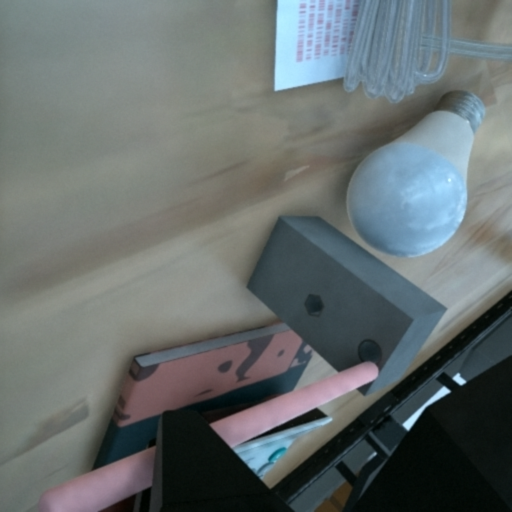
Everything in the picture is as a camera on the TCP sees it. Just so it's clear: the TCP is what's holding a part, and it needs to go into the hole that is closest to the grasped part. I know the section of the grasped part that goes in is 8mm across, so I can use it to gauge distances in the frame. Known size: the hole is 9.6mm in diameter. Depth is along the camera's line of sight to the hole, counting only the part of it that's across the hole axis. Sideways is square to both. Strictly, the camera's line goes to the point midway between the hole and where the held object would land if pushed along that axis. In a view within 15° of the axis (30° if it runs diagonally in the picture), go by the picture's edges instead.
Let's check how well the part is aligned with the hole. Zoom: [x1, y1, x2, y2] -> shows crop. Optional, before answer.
[300, 310, 400, 410]
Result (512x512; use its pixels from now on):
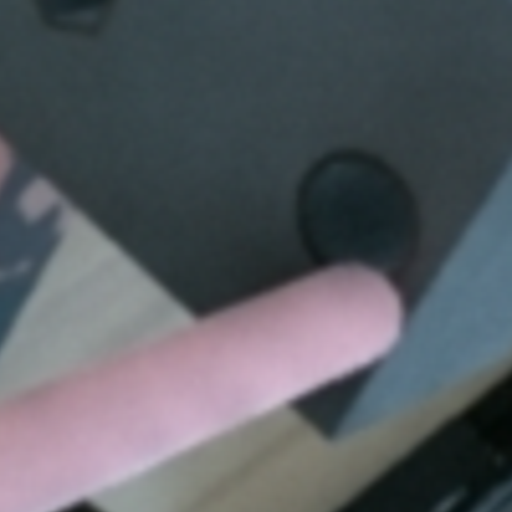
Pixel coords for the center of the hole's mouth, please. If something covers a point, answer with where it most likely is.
(357, 219)
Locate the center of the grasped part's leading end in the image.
(366, 307)
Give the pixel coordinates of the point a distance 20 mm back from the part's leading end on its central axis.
(241, 361)
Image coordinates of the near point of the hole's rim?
(403, 200)
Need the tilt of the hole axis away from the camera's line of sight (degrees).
32
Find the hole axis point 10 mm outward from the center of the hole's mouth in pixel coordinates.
(296, 243)
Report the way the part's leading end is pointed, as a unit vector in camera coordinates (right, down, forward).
[0.66, -0.04, 0.75]
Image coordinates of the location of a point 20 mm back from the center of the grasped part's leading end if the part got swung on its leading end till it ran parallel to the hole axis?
(240, 362)
